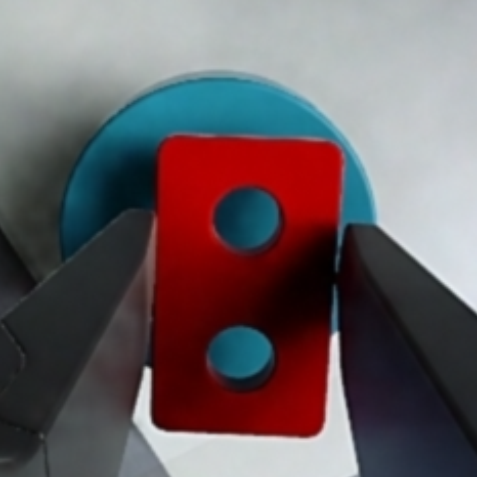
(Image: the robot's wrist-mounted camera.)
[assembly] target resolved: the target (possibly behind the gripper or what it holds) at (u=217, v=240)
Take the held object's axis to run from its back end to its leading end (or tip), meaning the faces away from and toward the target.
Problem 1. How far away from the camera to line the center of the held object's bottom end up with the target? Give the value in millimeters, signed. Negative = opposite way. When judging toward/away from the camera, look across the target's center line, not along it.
-3.2
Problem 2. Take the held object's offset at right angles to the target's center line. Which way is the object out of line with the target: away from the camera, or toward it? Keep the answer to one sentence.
It is out of line away from the camera.
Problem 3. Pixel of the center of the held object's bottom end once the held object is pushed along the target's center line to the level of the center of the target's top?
(239, 258)
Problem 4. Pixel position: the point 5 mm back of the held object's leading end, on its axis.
(243, 289)
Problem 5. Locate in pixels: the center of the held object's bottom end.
(241, 281)
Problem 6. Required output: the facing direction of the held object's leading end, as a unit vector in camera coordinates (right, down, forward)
[0.03, -0.19, 0.98]
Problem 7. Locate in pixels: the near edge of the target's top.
(203, 77)
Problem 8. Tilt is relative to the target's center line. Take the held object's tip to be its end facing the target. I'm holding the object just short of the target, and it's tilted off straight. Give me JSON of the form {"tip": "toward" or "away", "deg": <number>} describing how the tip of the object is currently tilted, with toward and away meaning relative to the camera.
{"tip": "away", "deg": 7}
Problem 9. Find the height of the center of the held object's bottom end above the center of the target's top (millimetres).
11.1
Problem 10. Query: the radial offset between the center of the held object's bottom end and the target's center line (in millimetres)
4.6
